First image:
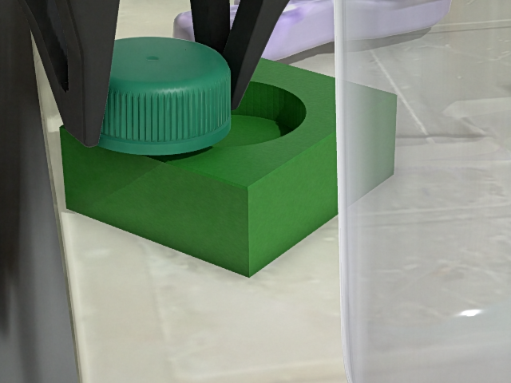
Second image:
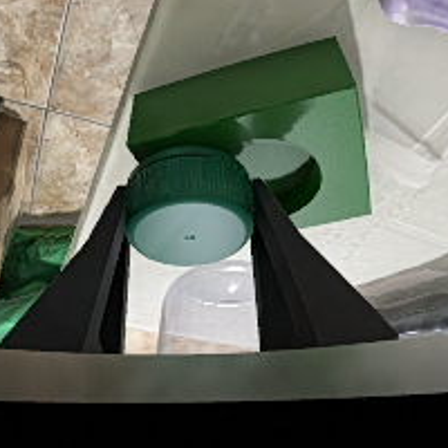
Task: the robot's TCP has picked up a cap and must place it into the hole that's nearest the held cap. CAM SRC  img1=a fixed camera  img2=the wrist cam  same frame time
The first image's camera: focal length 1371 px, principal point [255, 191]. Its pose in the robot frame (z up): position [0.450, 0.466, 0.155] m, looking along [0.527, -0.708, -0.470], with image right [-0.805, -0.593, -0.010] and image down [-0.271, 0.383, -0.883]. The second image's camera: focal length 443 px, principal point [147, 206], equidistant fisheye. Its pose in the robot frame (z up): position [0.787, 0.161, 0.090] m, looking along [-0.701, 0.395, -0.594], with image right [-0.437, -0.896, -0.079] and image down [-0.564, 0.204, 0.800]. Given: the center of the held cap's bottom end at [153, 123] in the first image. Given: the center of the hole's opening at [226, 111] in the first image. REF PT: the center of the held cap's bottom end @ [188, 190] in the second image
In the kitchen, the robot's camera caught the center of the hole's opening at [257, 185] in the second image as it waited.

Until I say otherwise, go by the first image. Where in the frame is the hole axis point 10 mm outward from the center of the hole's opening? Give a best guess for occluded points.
[226, 79]

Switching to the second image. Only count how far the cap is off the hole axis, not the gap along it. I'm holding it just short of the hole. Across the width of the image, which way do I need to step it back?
To the right.

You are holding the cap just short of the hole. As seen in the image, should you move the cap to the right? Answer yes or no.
Yes

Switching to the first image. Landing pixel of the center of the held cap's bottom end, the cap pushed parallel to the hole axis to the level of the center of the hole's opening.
[153, 132]

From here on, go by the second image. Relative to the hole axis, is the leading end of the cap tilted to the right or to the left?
left

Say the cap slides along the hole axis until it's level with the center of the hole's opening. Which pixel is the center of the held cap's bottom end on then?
[188, 185]

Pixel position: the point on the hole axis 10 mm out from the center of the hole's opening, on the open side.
[259, 208]

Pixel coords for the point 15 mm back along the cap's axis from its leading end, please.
[190, 226]

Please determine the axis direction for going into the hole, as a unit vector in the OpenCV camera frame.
[0.08, -0.80, 0.59]

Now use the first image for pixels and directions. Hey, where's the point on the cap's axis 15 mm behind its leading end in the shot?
[153, 72]

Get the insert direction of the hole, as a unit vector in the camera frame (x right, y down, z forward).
[0.01, 0.88, 0.47]
